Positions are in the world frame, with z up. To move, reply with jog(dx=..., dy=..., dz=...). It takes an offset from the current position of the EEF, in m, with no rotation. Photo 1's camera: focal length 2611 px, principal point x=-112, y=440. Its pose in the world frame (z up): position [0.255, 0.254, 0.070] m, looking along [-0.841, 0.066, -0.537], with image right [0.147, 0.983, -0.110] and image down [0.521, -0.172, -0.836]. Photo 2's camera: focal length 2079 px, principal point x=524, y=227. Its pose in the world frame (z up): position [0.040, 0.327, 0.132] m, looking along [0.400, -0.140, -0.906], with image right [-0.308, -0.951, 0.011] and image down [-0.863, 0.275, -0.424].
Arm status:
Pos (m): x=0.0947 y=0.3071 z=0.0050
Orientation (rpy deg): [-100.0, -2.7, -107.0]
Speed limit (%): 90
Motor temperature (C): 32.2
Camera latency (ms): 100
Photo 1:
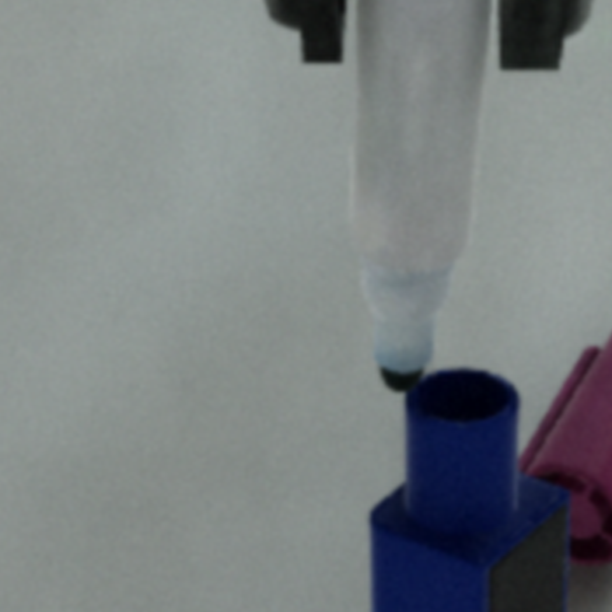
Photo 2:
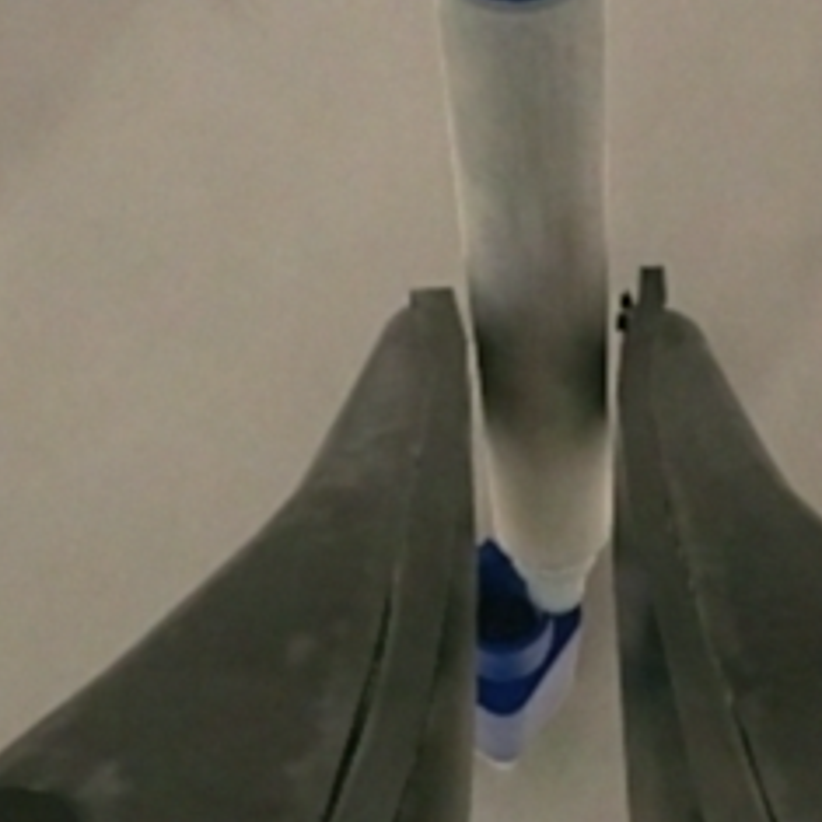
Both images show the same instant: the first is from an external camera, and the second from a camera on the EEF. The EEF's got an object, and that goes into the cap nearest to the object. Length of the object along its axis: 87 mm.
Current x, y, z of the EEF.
x=0.0947 y=0.3071 z=0.0050
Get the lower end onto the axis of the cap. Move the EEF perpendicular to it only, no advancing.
jog(dx=0.0018, dy=0.0044, dz=0.0000)
